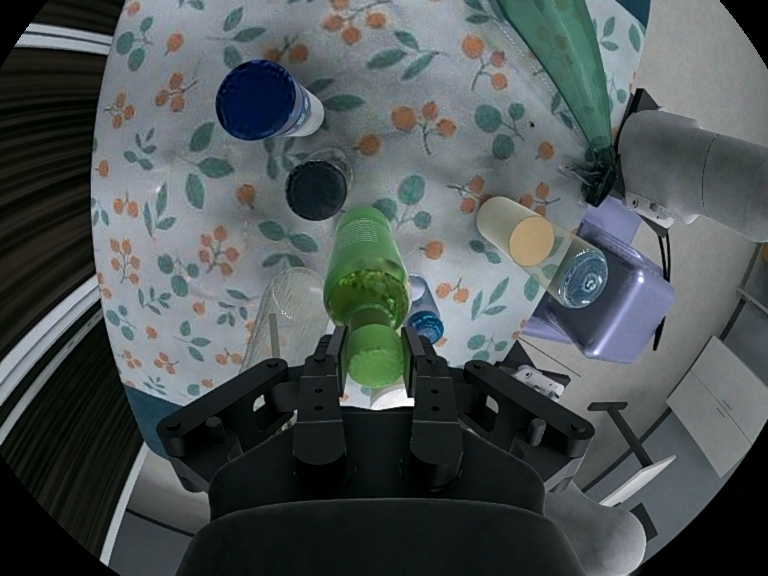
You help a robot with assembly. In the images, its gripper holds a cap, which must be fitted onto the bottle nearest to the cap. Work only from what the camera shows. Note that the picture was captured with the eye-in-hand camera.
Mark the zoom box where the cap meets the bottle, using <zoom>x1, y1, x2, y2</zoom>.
<zoom>340, 300, 440, 400</zoom>
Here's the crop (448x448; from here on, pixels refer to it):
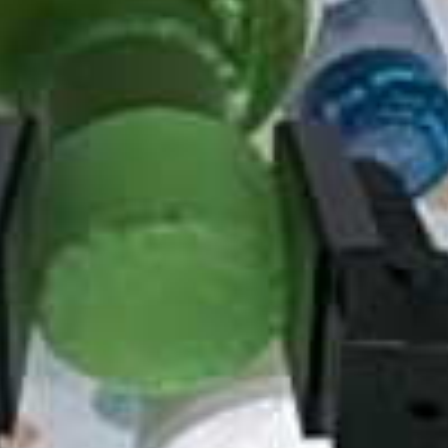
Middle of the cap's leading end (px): (154, 205)
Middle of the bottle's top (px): (140, 194)
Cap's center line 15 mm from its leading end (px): (160, 292)
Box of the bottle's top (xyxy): [36, 110, 243, 270]
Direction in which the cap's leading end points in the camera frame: [-0.06, -0.50, 0.87]
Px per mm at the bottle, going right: 7.9
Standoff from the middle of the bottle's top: 8 mm
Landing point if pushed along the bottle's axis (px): (151, 164)
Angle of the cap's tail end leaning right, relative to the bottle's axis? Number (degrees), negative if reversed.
-1
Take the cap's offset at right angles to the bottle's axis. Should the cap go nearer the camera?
No
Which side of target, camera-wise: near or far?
Near.
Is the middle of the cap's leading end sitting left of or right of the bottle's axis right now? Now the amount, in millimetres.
Right, 2 mm
